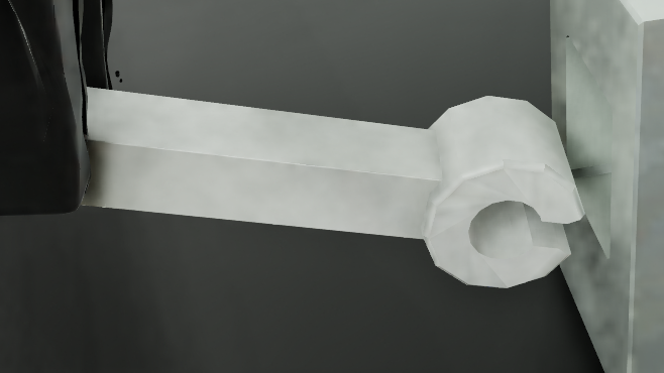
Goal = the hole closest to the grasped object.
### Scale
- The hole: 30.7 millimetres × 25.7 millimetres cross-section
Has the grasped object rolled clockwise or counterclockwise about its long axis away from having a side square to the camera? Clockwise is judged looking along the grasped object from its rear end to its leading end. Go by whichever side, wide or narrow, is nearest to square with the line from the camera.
Clockwise
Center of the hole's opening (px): (587, 145)
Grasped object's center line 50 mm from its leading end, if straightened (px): (262, 252)
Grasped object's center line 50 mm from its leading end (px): (261, 164)
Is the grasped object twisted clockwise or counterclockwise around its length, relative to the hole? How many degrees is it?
Clockwise, 1 degree
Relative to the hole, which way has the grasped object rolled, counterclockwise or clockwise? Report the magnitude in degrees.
Clockwise, 1 degree
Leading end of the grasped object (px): (567, 199)
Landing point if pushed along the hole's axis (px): (598, 194)
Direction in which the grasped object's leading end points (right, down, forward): [0.97, 0.13, 0.23]
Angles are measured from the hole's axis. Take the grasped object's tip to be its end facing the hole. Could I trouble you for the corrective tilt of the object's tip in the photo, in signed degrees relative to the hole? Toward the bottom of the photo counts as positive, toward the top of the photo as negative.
-16°
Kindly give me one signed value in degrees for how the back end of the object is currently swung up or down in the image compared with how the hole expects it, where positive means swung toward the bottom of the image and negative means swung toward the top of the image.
-16°
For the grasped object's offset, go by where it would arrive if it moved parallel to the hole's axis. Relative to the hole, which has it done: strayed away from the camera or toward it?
toward
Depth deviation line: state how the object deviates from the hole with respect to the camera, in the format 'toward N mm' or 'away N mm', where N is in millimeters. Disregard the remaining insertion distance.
toward 1.8 mm
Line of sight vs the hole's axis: 76 degrees
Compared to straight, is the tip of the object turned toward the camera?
No
